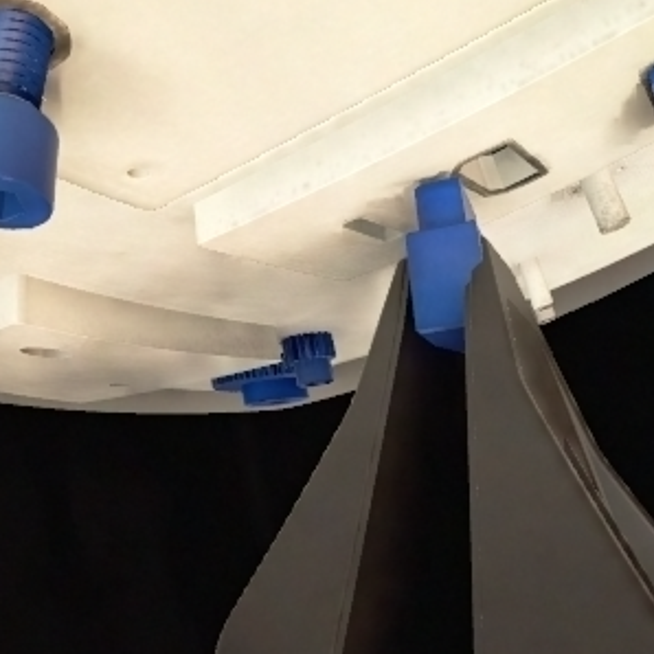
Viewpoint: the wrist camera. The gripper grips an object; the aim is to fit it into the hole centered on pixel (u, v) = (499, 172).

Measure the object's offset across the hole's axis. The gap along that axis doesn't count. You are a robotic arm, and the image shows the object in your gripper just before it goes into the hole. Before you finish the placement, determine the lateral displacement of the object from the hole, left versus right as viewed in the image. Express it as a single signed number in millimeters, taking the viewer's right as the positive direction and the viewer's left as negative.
-11 mm

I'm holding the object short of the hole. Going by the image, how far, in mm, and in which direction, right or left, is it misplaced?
11 mm, left

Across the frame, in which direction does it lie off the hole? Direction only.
left

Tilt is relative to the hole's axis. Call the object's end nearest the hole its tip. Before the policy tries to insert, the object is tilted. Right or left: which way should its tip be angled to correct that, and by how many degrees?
Left, 7 degrees

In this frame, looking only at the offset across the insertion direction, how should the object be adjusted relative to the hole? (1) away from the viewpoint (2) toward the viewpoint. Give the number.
1

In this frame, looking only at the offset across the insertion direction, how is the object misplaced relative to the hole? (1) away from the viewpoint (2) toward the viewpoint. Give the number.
2

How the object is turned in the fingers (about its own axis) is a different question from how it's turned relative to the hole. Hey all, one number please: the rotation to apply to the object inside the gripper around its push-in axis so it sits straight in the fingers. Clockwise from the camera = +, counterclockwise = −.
-16°

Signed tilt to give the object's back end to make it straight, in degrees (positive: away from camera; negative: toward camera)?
+6°

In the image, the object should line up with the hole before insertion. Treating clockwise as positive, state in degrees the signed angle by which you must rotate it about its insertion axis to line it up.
-16°

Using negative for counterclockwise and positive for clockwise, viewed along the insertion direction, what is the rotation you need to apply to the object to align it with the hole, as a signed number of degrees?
-16°
